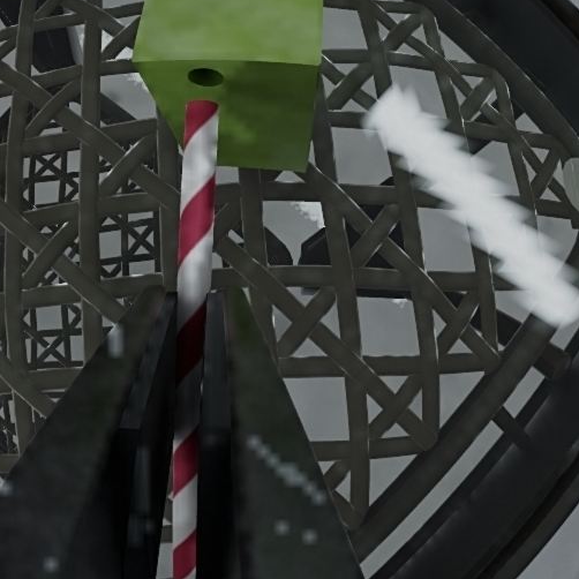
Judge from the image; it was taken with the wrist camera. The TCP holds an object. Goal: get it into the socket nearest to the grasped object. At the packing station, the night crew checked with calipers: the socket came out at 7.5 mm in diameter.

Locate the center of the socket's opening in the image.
(205, 77)
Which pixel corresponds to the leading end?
(202, 105)
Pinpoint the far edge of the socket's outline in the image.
(204, 86)
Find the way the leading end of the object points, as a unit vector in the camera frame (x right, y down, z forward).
[0.04, -0.98, -0.19]
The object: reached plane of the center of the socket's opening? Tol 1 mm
no
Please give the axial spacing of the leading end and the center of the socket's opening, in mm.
6.7
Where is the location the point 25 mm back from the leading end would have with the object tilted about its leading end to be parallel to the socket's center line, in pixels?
(187, 221)
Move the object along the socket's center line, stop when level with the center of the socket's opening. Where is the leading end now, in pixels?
(206, 78)
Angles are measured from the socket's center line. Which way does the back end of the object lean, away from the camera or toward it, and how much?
Away from the camera, 5.4 degrees.
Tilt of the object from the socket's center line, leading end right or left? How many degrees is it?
4.2° left
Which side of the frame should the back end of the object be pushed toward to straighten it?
Left
